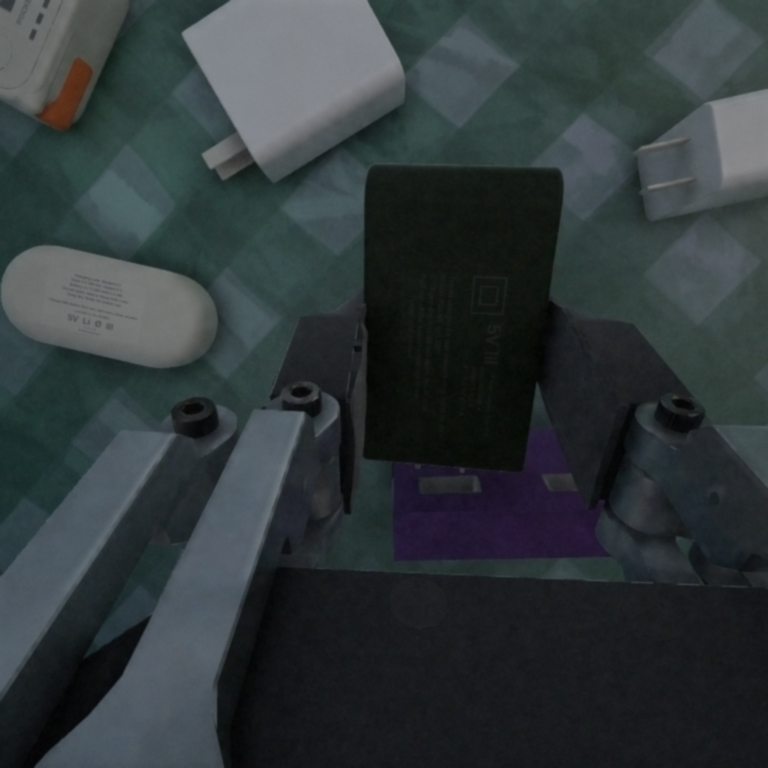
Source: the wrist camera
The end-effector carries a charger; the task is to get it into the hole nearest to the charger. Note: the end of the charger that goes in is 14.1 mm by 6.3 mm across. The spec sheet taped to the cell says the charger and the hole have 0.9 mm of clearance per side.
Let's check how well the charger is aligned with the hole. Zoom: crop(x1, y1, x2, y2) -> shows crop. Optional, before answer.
crop(310, 290, 600, 580)
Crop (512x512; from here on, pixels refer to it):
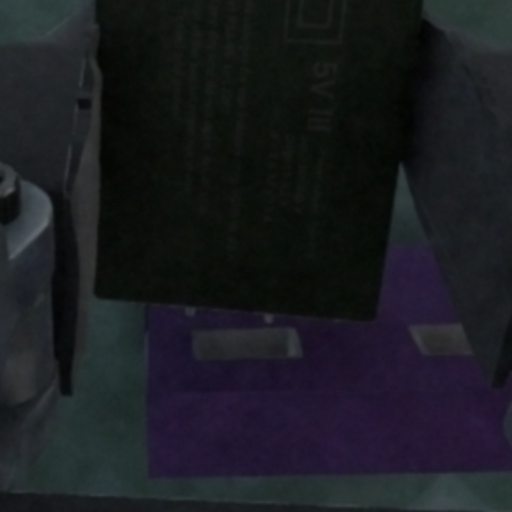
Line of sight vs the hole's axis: 57°
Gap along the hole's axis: 7.8 mm
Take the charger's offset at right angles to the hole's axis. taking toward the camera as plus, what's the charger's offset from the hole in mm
+2.6 mm
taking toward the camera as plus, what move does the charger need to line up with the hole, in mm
-2.6 mm
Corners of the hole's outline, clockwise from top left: (197, 331), (289, 329), (296, 355), (200, 358)
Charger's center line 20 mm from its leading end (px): (237, 199)
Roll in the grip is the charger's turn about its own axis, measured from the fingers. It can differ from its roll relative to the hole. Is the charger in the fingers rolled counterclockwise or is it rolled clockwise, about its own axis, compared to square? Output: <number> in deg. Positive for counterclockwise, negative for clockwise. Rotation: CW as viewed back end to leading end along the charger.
-5
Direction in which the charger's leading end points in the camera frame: [-0.02, 0.93, 0.38]
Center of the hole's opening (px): (245, 343)
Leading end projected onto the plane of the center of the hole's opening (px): (229, 351)
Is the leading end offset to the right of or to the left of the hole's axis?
Left
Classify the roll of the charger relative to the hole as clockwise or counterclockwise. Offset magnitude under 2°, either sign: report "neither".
Clockwise
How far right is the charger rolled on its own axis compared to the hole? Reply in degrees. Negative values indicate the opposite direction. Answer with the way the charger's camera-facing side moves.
-7
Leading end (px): (229, 311)
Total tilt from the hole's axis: 3°
